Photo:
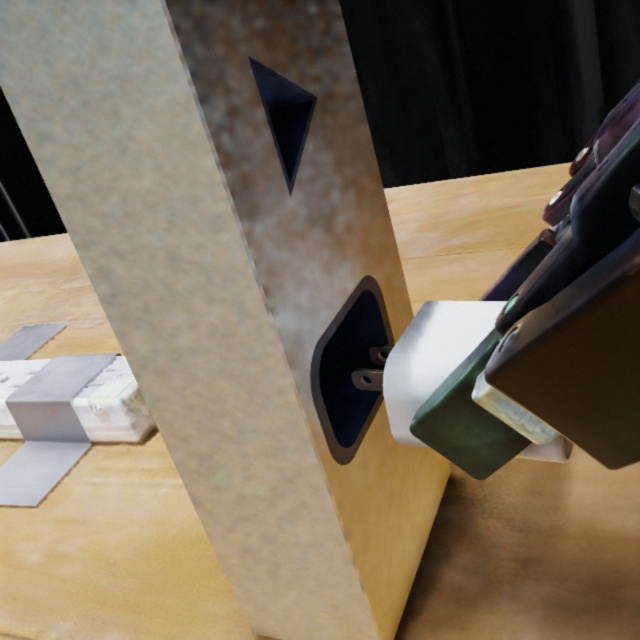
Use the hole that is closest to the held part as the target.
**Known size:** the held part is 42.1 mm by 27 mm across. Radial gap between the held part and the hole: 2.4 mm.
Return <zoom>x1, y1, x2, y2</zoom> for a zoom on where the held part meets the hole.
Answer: <zoom>250, 240, 530, 520</zoom>
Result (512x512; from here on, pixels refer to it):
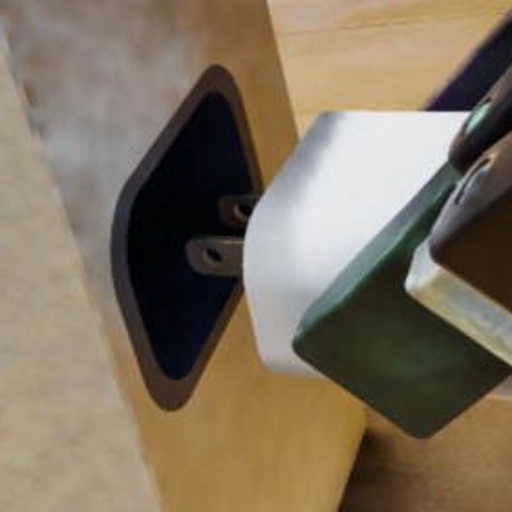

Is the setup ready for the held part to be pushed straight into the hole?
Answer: Not yet. Tilt the held part's tail end 4° up in the image and 2° away from the camera, pivoting on its leading end. Then guide it straight in.

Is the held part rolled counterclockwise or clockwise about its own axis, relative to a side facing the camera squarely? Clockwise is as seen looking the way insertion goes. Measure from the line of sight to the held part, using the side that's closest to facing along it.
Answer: Counterclockwise

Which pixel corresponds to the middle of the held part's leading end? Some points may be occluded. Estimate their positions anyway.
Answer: (205, 230)

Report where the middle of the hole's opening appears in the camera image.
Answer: (198, 229)

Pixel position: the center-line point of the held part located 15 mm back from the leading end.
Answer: (296, 236)

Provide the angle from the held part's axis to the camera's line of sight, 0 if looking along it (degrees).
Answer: 64

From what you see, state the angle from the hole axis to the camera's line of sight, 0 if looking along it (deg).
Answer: 66

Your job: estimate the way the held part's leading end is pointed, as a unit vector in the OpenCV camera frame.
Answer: [-0.87, -0.02, 0.49]

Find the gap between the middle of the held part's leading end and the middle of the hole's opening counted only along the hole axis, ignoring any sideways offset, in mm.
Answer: 1.0

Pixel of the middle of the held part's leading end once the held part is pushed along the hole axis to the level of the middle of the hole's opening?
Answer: (199, 230)
